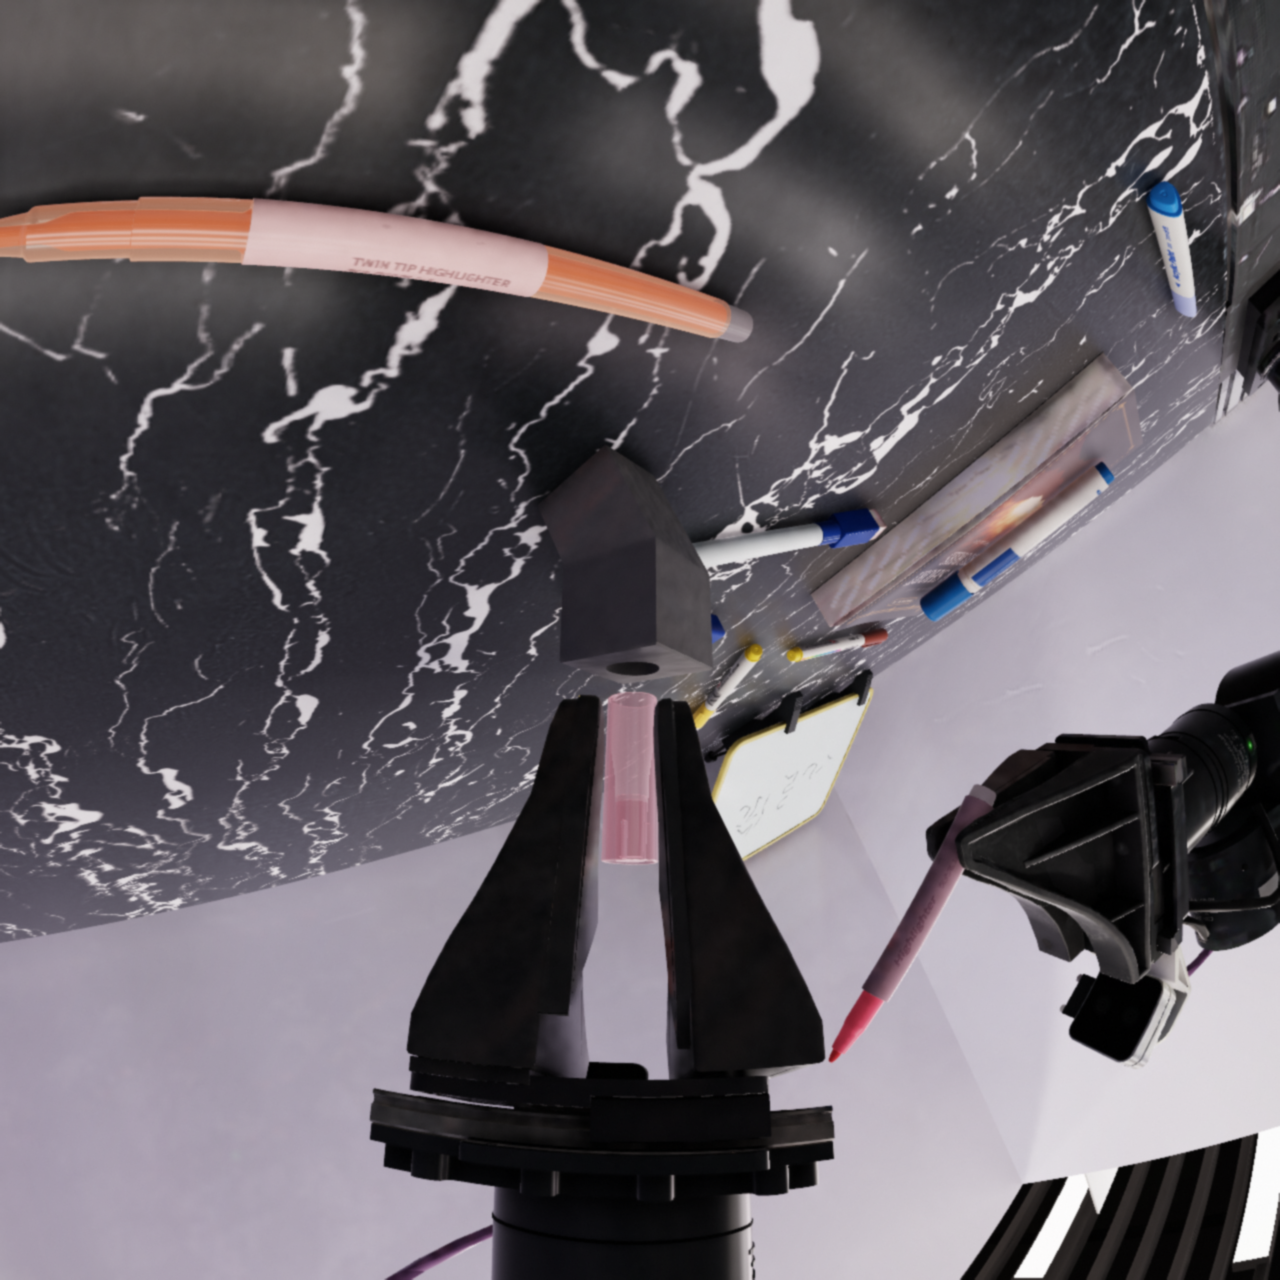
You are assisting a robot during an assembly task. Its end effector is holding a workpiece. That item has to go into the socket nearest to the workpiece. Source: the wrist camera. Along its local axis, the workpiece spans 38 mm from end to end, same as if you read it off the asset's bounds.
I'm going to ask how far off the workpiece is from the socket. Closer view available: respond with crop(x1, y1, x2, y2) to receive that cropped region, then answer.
crop(470, 600, 750, 880)
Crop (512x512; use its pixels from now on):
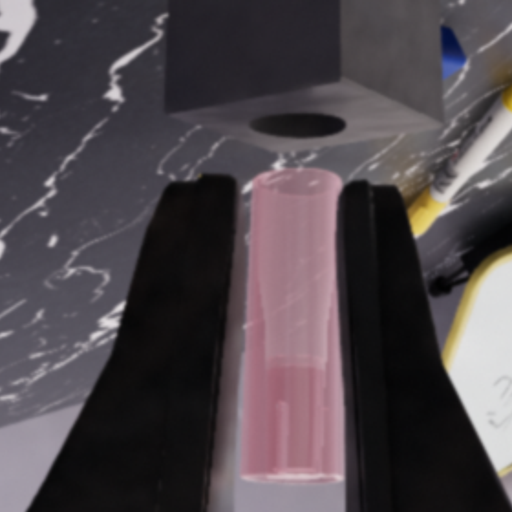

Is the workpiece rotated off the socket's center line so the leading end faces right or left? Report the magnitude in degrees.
Right, 1°

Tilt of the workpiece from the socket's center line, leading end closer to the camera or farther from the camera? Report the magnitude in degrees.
Farther, 7°

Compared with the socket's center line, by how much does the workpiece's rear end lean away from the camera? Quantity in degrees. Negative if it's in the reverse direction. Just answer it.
-7

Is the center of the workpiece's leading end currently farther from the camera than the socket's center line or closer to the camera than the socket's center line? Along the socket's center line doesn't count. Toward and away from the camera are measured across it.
Closer

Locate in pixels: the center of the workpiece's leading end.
(298, 182)

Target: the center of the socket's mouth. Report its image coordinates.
(298, 125)

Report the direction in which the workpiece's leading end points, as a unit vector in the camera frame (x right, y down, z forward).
[0.01, -0.91, 0.42]

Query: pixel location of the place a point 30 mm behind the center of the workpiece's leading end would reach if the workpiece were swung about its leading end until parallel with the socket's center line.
(298, 414)

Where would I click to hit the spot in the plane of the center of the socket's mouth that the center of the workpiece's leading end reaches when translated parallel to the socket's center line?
(298, 112)

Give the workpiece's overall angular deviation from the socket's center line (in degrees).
7°
